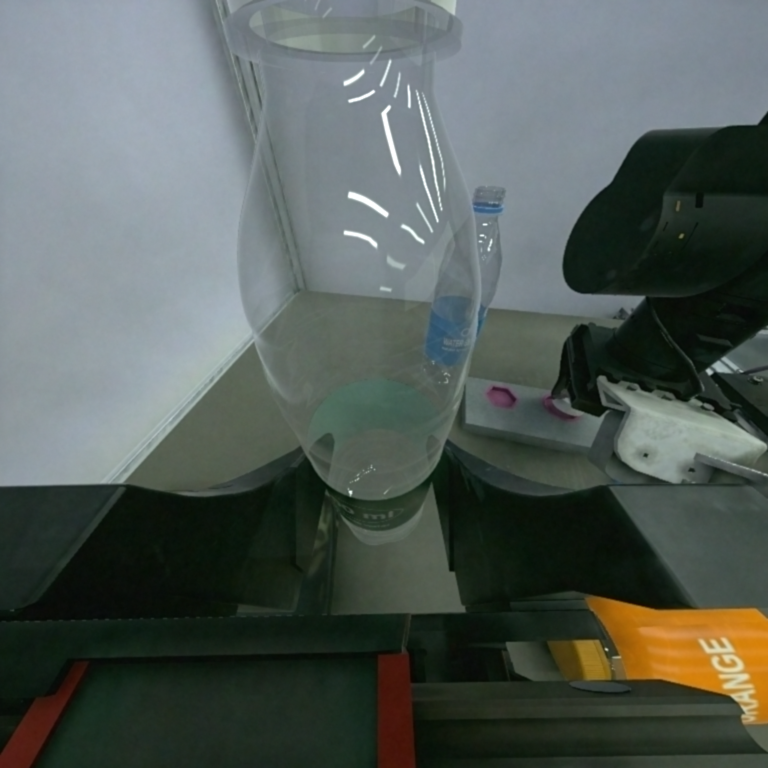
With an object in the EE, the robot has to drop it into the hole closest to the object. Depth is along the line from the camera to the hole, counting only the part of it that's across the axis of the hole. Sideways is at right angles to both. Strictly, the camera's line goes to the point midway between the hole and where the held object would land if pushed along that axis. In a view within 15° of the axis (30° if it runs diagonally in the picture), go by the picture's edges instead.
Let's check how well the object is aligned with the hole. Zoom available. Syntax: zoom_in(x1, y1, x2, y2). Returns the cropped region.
zoom_in(520, 360, 620, 460)
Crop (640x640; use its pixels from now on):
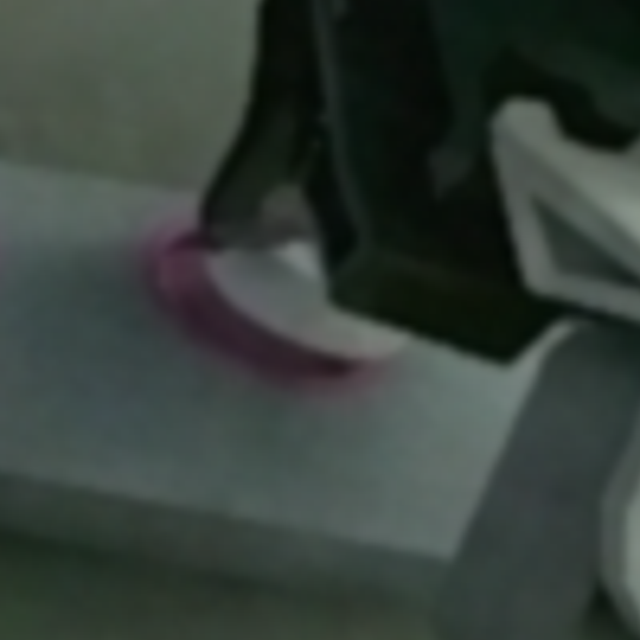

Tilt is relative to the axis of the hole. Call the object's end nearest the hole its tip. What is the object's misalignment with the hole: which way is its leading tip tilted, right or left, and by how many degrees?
Right, 5 degrees

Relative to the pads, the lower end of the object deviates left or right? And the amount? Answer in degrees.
Can't tell exactly from this view: probably between 34° left and 9° right. A closer look or another angle would help.

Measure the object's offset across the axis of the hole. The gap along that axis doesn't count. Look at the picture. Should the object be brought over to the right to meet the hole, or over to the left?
left

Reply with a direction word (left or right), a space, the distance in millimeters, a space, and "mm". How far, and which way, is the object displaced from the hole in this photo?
right 4.2 mm

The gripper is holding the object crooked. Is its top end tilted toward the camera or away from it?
away

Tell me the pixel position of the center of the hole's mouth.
(264, 299)

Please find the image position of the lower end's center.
(302, 296)

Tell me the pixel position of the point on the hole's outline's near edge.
(218, 347)

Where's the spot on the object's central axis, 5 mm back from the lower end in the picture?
(317, 276)

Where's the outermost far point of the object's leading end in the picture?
(333, 266)

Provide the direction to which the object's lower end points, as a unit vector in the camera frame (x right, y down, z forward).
[-0.09, 0.79, 0.60]

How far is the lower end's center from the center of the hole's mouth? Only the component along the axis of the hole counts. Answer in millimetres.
6.1 mm

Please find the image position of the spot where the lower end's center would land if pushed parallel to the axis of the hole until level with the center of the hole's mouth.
(284, 315)

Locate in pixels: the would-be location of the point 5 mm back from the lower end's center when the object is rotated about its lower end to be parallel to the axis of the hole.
(318, 280)
